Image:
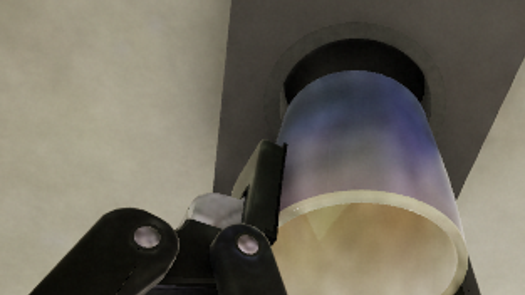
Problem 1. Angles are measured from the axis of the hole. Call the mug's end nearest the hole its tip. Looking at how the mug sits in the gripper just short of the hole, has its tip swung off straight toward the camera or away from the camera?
Its tip has swung 4° toward the camera.
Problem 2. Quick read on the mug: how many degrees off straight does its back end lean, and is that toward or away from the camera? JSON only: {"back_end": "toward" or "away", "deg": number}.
{"back_end": "away", "deg": 4}
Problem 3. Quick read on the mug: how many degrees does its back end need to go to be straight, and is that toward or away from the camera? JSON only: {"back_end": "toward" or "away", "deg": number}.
{"back_end": "toward", "deg": 4}
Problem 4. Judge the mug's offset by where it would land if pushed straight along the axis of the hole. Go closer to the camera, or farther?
Closer.
